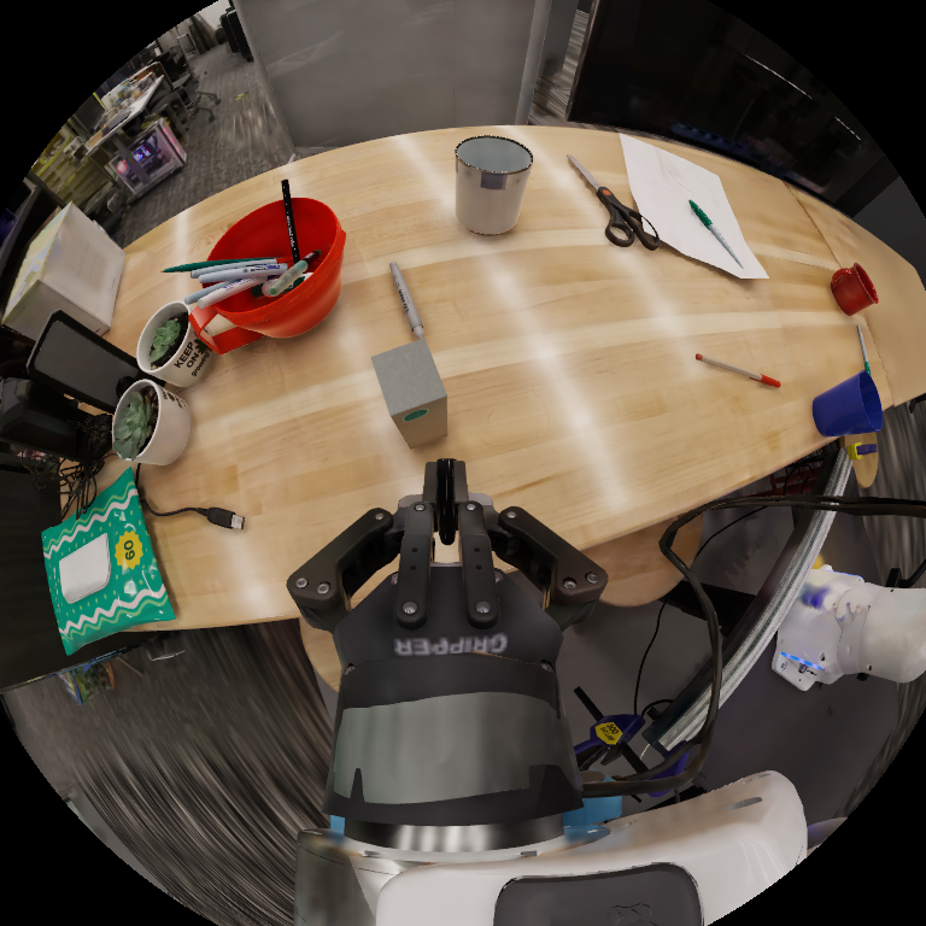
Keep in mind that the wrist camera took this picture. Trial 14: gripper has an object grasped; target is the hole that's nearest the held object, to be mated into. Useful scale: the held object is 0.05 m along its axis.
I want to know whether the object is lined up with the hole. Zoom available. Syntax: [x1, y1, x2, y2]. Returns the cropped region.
[340, 340, 540, 540]
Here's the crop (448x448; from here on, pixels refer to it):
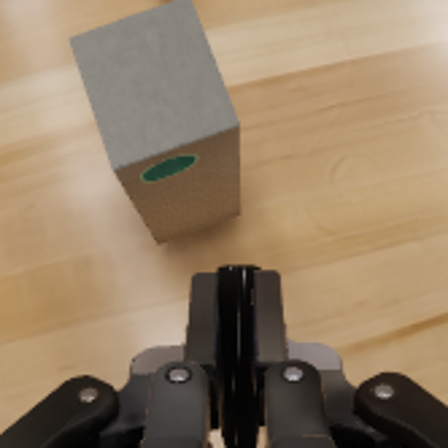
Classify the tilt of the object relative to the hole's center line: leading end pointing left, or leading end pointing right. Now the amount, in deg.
right, 20°
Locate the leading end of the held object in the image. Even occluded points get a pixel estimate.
(238, 267)
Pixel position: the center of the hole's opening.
(168, 168)
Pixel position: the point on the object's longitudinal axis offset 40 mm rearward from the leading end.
(240, 420)
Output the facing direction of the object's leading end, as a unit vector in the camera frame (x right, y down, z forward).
[-0.02, -0.99, 0.10]
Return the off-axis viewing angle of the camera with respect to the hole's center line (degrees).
74°
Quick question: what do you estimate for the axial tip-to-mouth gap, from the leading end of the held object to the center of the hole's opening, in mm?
31.5 mm
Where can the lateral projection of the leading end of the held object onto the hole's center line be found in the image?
(208, 277)
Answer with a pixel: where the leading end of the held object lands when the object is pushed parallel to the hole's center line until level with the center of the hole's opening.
(197, 158)
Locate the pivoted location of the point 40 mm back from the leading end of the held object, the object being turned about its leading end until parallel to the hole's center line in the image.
(292, 410)
